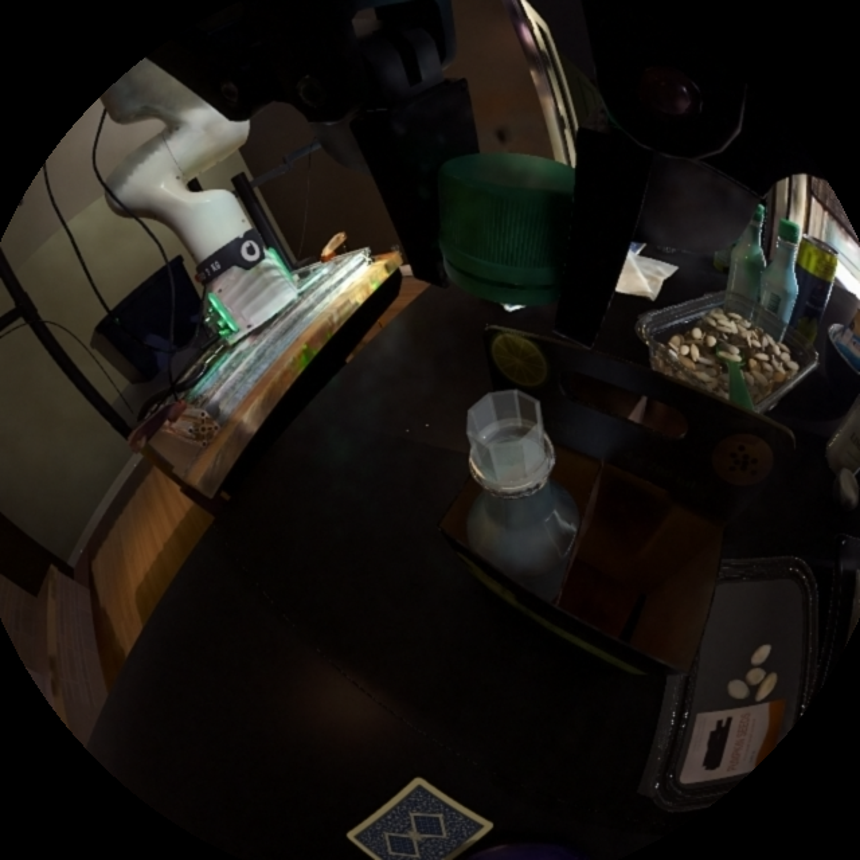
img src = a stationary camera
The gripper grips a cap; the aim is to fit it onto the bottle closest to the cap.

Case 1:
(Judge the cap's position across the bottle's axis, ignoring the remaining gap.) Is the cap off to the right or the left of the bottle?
It's off to the right.

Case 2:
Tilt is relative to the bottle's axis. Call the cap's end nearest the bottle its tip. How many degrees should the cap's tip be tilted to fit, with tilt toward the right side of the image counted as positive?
13°

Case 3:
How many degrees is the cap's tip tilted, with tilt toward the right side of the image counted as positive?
-13°

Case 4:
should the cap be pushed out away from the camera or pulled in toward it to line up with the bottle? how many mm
pulled in toward the camera, 1.2 mm

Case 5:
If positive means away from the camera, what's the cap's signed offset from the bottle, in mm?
+1.2 mm

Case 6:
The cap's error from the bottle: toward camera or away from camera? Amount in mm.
Away from camera, 1.2 mm.

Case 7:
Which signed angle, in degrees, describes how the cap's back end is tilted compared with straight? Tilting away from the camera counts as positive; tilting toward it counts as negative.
-12°

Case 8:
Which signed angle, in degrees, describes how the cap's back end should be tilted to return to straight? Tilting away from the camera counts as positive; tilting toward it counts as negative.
+12°

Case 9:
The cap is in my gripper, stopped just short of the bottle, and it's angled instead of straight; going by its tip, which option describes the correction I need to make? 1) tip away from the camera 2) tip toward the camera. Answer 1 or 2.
2
